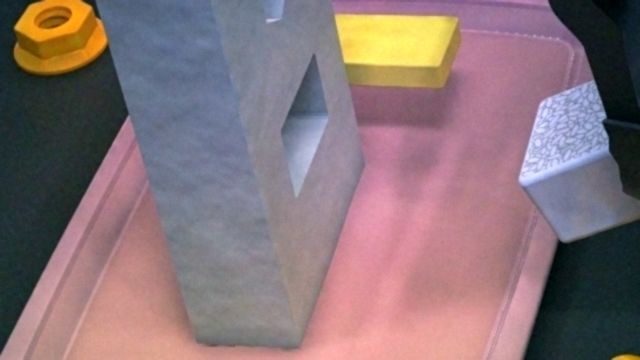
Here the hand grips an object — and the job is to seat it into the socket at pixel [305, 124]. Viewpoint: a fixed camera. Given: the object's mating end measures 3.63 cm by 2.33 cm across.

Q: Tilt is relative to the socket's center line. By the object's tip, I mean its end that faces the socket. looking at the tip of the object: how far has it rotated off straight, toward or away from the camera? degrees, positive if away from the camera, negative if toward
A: +15°
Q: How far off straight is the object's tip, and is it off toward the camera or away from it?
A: 15°, away from the camera
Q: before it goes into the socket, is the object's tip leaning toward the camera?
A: no
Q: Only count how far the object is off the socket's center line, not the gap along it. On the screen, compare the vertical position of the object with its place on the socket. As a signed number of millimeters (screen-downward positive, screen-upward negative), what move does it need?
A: -11.8 mm
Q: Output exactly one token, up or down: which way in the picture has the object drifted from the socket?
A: down
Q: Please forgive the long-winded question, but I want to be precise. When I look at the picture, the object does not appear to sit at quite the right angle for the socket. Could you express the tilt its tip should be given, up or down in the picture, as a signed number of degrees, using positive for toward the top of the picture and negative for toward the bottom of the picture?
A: +20°
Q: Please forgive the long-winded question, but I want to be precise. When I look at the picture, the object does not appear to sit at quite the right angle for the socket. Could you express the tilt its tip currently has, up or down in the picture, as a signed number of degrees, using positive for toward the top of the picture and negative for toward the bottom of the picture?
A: -20°
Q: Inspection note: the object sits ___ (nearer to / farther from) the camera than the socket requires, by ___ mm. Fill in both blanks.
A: Nearer to, 14.7 mm
